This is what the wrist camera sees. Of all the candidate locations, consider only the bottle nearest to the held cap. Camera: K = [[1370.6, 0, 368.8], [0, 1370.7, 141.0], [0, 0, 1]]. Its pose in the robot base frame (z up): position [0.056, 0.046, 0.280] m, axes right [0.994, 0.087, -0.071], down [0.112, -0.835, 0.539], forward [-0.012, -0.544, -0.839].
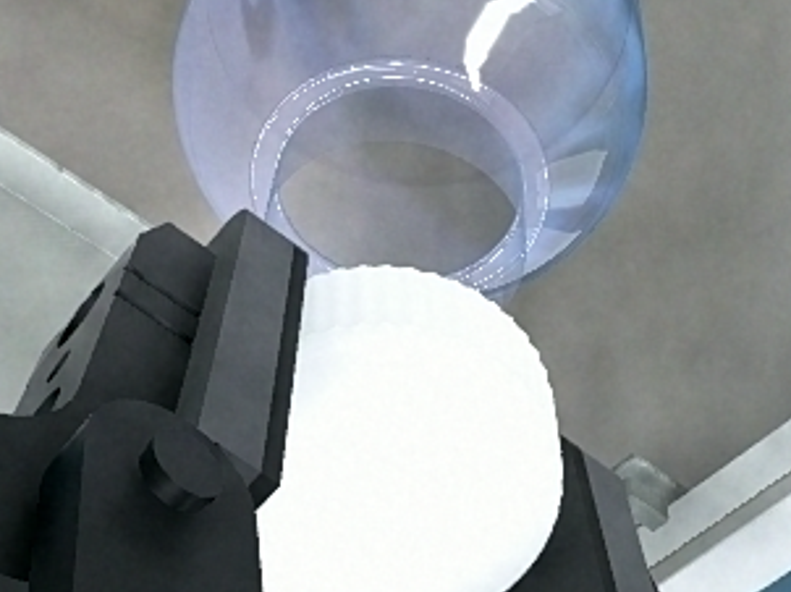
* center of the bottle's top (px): (398, 193)
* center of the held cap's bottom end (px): (378, 419)
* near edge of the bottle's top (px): (410, 61)
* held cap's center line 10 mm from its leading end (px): (378, 486)
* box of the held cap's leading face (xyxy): [204, 263, 552, 560]
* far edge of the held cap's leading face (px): (366, 560)
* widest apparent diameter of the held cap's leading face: 349 px
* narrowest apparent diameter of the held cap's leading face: 296 px
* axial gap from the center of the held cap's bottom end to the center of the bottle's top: 23.9 mm
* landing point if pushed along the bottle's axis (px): (393, 258)
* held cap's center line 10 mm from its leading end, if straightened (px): (370, 503)

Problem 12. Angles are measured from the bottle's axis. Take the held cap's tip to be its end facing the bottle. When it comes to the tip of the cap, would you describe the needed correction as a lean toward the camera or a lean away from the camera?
Toward

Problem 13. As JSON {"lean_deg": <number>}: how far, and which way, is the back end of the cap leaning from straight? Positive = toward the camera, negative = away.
{"lean_deg": 11}

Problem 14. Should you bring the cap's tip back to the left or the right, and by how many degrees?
The right, 3°

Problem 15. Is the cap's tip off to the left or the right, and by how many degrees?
The left, 3°

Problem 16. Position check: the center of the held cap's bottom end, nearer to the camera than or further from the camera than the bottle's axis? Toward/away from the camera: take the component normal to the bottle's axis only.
further

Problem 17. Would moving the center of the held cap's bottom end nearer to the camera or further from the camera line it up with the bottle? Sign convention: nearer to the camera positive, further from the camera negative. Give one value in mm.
8.4

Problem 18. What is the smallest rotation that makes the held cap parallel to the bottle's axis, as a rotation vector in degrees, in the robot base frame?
[11, -3, 0]

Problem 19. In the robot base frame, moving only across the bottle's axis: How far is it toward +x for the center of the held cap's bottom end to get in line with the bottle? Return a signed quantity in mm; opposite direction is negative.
-0.3

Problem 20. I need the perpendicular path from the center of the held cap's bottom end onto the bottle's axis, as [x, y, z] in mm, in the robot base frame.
[-0.3, 8.4, 0.0]
